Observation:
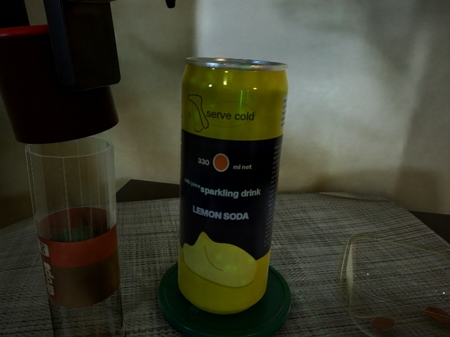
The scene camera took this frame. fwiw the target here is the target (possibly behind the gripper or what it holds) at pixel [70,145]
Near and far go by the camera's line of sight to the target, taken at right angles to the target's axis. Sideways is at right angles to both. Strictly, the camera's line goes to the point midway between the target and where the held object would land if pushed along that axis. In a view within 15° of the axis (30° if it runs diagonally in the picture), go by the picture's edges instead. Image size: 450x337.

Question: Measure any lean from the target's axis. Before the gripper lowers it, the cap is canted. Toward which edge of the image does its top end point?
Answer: Left
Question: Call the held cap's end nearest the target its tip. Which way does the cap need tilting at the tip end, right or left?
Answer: Left
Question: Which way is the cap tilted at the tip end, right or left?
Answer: Right
